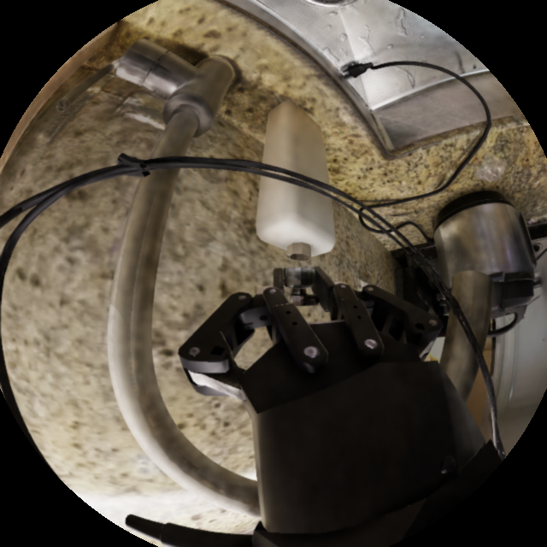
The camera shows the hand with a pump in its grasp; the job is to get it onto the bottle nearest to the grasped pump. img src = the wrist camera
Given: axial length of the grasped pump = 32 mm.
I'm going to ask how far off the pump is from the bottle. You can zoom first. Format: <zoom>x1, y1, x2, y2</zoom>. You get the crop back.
<zoom>250, 240, 350, 340</zoom>
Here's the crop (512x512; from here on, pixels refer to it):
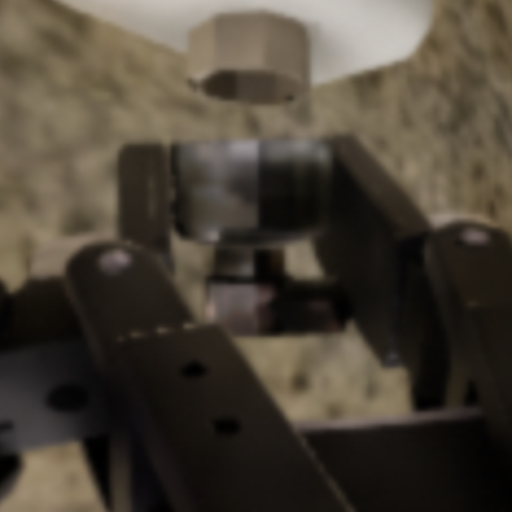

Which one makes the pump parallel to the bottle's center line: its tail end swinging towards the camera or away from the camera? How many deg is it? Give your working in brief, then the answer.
If it were straight, the pump would be seen about 73° from end-on
It's seen about 92° from end-on
Its tail end leans 92 - 73 = 19° away from the camera, so its leading end points towards the camera
Answer: 19 deg towards

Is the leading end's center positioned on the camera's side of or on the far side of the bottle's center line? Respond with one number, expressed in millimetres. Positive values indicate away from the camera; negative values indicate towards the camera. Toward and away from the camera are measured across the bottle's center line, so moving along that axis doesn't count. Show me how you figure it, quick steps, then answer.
Leading end at (250, 136), bottle at (249, 86)
Gap along the axis ≈ 8.2 mm
Pushed straight on, it lands at (251, 86)
Its miss has a component of 0.3 px towards the camera
Scale that way ≈ 2.12 px/mm
Offset = 0.3 / 2.12 = 0.1 mm
Answer: -0.1

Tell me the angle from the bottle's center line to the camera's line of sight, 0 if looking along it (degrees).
71

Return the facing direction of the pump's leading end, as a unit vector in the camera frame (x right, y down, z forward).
[0.00, -1.00, -0.06]

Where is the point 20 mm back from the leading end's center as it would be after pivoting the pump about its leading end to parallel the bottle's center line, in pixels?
(247, 264)
